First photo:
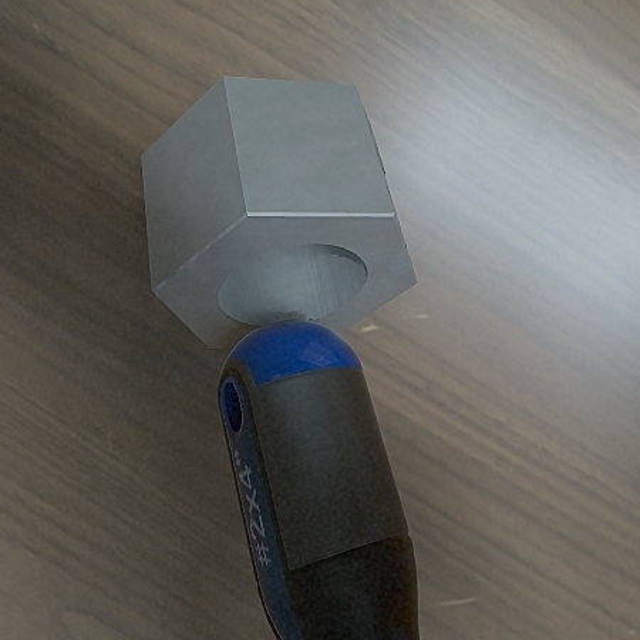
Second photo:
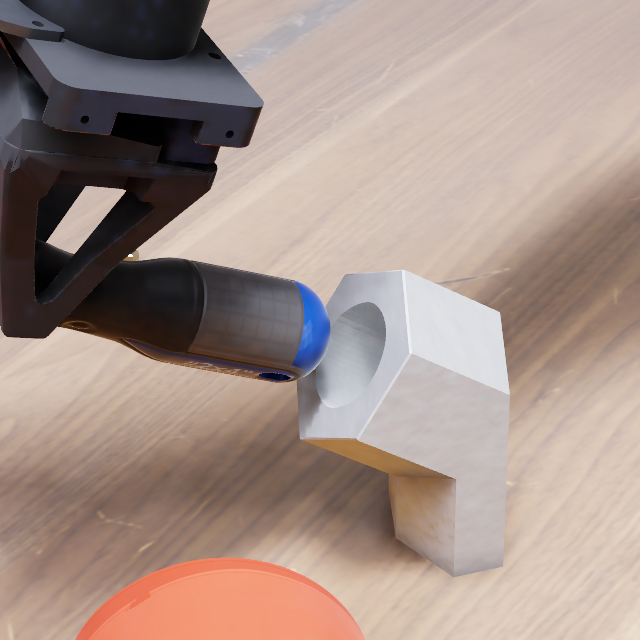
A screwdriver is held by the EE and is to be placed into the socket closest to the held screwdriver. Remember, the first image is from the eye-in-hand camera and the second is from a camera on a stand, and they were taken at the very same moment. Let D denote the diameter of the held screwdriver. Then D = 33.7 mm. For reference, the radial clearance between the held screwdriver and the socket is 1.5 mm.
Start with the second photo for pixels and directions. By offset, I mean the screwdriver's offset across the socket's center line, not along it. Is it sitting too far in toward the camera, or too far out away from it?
Too far out away from it
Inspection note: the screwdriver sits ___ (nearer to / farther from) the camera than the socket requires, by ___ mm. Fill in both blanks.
Farther from, 6.0 mm
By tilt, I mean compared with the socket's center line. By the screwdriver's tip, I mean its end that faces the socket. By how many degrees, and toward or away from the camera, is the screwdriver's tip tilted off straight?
2 degrees, toward the camera.
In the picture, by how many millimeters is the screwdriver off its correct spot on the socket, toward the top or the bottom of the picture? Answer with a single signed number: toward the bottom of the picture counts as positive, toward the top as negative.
-1.3 mm
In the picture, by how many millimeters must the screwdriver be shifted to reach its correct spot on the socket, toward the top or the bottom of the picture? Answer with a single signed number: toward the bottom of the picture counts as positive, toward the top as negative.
+1.3 mm
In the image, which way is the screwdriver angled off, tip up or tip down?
Tip up
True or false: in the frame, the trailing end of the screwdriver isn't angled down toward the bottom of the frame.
False
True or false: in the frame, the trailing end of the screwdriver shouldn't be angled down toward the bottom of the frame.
True
